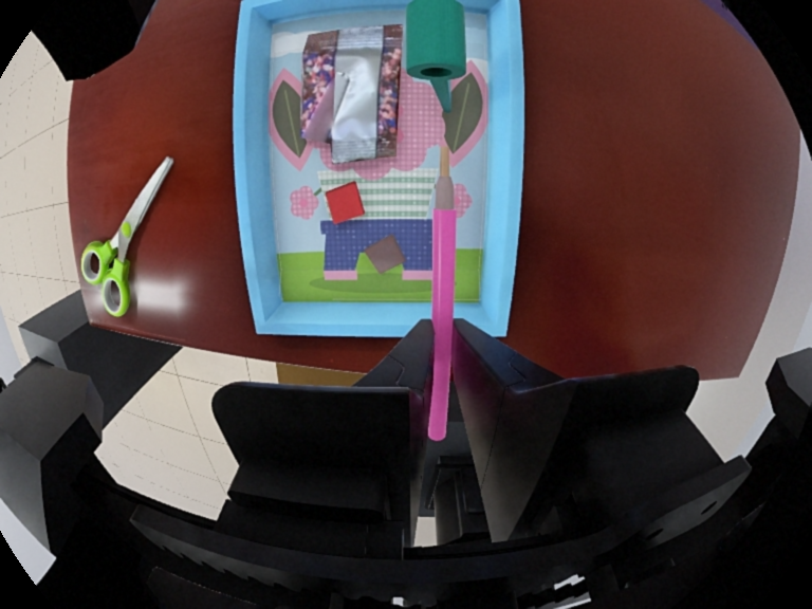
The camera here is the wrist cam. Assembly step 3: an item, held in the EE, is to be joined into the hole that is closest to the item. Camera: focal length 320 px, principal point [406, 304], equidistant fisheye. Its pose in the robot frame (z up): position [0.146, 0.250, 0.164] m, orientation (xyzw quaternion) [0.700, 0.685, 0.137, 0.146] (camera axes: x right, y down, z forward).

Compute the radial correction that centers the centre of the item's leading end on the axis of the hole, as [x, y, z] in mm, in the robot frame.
[-0.1, -2.5, 2.3]
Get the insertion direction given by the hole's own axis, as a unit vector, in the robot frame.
[-1.00, 0.02, 0.00]
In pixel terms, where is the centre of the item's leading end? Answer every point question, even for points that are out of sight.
[444, 146]
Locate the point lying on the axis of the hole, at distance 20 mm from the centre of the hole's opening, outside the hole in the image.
[436, 136]
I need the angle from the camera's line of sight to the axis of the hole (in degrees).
72 degrees
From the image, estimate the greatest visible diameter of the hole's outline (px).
32 px
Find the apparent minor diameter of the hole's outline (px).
9 px
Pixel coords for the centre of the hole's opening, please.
[436, 72]
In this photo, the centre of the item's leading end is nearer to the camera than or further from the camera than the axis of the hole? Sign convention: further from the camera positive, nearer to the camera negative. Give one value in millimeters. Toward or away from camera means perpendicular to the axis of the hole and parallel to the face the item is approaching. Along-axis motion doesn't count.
+2.5
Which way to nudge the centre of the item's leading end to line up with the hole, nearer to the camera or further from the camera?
nearer
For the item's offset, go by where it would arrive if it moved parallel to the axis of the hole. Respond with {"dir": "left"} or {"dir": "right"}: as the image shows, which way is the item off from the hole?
{"dir": "right"}
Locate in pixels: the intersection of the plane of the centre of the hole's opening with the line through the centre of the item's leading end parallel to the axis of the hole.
[444, 75]
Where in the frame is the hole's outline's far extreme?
[436, 76]
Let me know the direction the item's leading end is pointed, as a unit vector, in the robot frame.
[-1.00, 0.01, -0.03]
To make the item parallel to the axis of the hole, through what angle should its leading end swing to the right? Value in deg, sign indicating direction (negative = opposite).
+1
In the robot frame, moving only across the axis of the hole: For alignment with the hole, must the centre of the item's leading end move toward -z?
no
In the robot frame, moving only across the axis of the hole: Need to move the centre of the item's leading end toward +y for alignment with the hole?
no
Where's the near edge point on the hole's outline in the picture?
[436, 67]
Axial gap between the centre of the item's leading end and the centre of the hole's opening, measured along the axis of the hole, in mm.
22.9 mm
